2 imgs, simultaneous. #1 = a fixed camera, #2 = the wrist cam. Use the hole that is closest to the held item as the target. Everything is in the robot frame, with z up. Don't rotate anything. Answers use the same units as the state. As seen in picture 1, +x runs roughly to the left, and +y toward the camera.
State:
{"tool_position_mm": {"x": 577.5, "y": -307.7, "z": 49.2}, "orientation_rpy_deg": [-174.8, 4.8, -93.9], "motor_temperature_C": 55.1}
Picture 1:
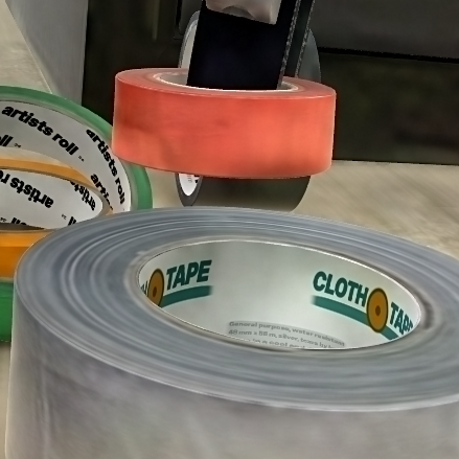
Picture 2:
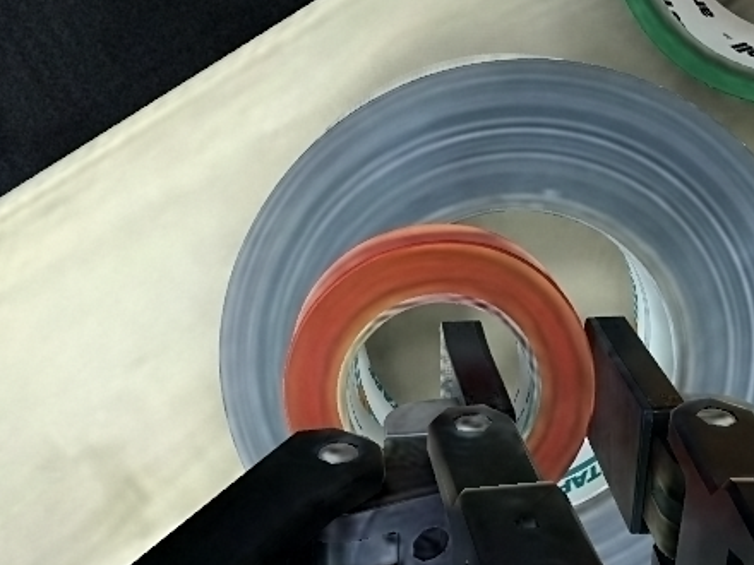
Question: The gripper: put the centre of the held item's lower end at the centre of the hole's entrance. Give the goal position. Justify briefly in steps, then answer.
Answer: Now at {"x": 577.5, "y": -307.7, "z": 49.2}
Move by {"x": -17.2, "y": -16.7, "z": -38.6}
x: 577.5 - 17.2 = 560.3
y: -307.7 - 16.7 = -324.4
z: 49.2 - 38.6 = 10.6
=> {"x": 560.3, "y": -324.4, "z": 10.6}
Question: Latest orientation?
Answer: [-174.8, 4.8, -93.9]
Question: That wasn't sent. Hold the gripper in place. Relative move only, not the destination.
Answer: {"x": 0.0, "y": 0.0, "z": 0.0}
